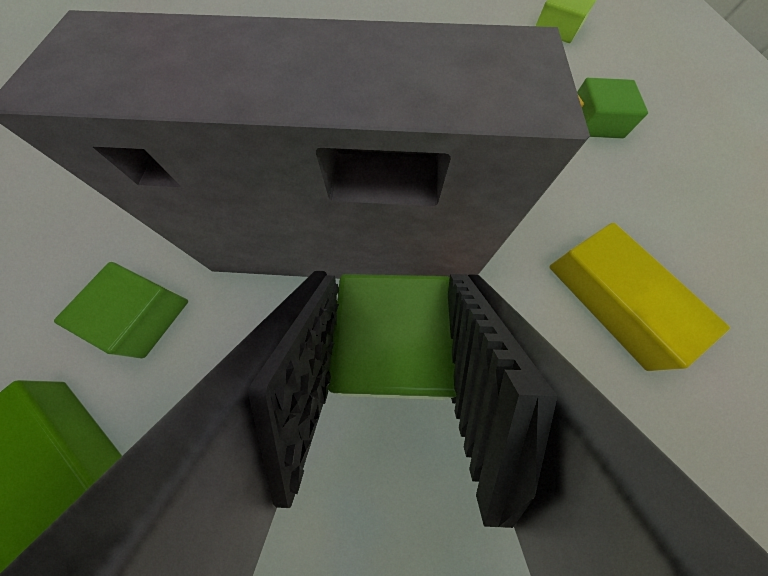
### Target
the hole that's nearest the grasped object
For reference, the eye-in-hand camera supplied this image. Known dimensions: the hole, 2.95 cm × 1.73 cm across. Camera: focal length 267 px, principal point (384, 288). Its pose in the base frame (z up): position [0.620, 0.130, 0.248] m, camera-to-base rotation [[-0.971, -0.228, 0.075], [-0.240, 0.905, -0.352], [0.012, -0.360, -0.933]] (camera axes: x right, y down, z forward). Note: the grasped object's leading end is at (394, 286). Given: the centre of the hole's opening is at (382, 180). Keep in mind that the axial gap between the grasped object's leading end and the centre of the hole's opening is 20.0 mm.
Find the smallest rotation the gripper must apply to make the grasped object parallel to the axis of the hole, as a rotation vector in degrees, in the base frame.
[-3, -1, -2]

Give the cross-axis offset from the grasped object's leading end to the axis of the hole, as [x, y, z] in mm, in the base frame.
[4.8, 0.9, 19.2]

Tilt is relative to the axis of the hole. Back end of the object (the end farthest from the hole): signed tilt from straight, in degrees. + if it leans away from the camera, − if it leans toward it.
-4°

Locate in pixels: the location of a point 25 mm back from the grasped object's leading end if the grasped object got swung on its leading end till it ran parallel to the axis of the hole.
(390, 380)

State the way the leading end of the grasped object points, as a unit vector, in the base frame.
[0.21, -0.98, -0.06]

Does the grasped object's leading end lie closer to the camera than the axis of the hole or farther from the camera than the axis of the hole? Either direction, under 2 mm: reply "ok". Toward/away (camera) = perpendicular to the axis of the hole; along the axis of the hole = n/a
farther

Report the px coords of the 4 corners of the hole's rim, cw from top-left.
(314, 147), (452, 153), (437, 206), (329, 200)

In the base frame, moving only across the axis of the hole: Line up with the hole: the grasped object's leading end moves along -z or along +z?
+z

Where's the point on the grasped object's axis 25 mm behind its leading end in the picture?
(393, 379)

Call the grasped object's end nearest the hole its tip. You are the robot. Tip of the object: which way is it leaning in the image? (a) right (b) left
b

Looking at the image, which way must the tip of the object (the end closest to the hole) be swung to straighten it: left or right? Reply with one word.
right

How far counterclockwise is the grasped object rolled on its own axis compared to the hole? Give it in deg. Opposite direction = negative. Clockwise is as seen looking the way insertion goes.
1

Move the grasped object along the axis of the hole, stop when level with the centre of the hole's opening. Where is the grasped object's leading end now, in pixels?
(398, 226)
